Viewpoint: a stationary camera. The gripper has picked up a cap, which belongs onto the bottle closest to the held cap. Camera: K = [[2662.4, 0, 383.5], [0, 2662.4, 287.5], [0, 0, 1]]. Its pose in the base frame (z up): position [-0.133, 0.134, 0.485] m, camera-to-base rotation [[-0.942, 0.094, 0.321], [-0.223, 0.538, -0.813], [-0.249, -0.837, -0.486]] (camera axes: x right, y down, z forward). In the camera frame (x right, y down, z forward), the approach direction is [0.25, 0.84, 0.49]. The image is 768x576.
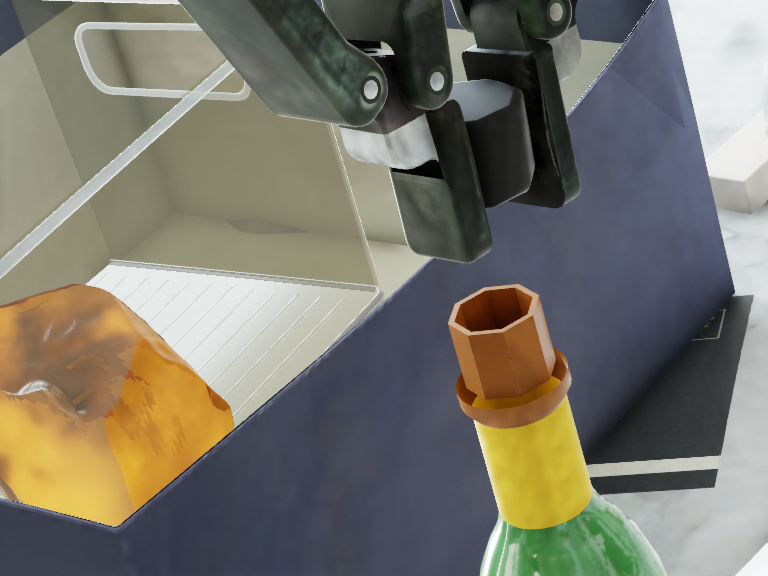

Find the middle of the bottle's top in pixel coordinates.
[493, 309]
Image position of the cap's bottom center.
[479, 187]
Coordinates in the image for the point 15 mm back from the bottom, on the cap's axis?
[468, 127]
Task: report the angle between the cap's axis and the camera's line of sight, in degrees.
65.0
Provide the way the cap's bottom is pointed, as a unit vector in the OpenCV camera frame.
[0.18, 0.88, 0.45]
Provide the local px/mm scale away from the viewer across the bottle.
2.2
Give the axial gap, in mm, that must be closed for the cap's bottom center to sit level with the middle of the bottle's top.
31.4 mm
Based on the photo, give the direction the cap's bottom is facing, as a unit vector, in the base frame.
[0.06, 0.07, -1.00]
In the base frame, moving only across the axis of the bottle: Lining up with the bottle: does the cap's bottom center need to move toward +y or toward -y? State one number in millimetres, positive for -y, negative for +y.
-1.9
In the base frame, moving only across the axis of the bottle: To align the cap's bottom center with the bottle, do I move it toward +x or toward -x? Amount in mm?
3.8 mm +x
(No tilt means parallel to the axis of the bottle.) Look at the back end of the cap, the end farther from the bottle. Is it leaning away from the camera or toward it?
Away
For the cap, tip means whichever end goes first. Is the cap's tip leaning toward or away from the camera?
It's leaning toward the camera.
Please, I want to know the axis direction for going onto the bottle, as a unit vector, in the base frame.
[0.00, 0.00, -1.00]
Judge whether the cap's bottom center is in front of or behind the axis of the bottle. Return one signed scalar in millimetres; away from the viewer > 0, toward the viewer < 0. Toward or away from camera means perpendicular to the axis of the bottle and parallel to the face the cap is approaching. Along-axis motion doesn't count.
0.6
